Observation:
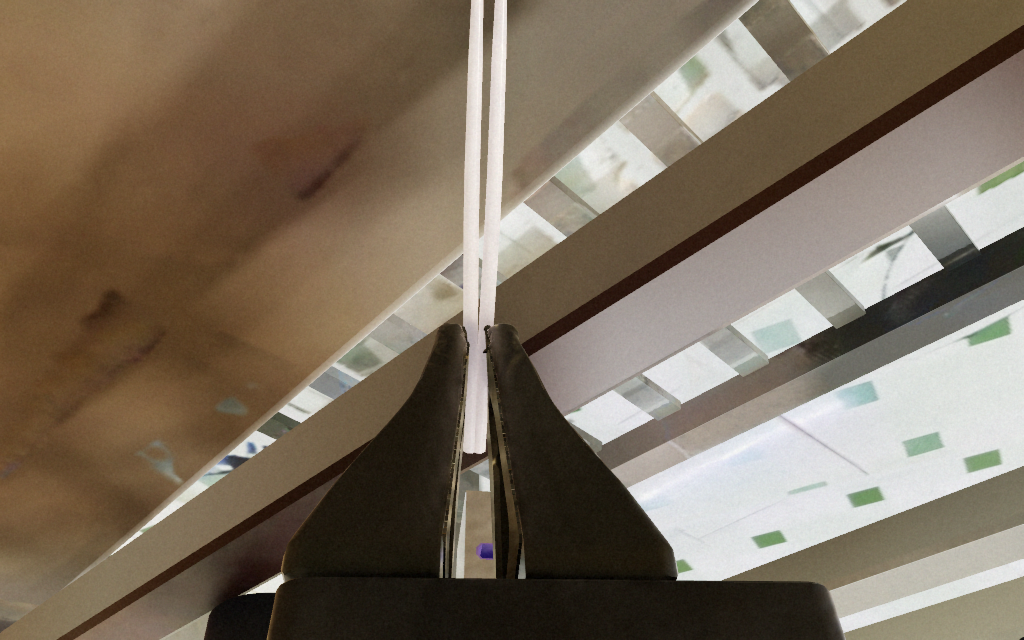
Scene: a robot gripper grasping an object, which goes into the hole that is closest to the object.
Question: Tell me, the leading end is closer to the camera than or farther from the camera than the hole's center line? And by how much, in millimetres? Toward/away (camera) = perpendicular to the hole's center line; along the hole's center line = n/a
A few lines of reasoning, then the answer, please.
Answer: Leading end at x=474, y=450, hole at x=491, y=551
Gap along the axis ≈ 47.6 mm
Pushed straight in, it lands at x=459, y=551
Its miss has a component of 5.5 px closer to the camera
Scale that way ≈ 3.55 px/mm
Offset = 5.5 / 3.55 = 1.5 mm
Answer: closer, 1.5 mm
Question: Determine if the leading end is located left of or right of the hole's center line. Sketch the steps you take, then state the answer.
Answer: Leading end at x=474, y=450, hole at x=491, y=551
Gap along the axis ≈ 47.6 mm
Pushed straight in, it lands at x=459, y=551
Its miss has a component of 31.9 px left
Scale that way ≈ 3.84 px/mm
Offset = 31.9 / 3.84 = 8.3 mm
Answer: left
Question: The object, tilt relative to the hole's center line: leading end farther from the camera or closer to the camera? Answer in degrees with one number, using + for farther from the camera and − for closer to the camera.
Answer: -27
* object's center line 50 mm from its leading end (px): x=481, y=227
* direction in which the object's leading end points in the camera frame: [-0.04, 0.93, 0.35]
